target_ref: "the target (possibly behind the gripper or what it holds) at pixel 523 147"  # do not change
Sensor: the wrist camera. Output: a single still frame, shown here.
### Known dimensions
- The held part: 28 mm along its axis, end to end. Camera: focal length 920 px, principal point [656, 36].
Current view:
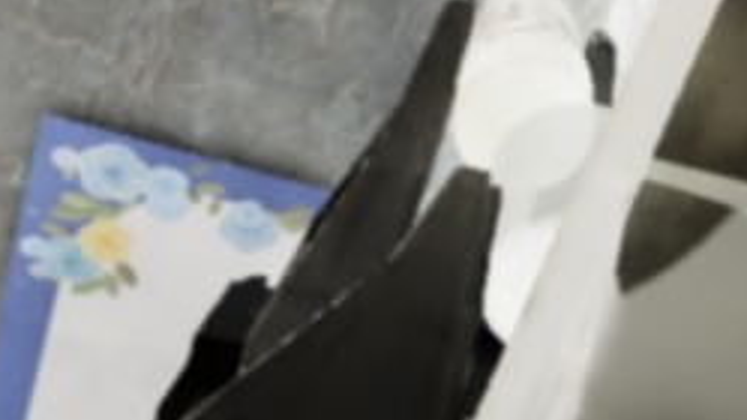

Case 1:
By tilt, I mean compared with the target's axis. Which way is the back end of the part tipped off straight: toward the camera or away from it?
The back end is tipped away from the camera.
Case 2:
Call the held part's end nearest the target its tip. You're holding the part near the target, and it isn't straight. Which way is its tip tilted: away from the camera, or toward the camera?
toward
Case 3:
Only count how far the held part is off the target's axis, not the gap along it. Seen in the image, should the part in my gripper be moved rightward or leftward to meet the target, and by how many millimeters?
Leftward, 8 mm
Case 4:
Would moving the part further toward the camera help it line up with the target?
Yes
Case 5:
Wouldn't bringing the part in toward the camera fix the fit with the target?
Yes
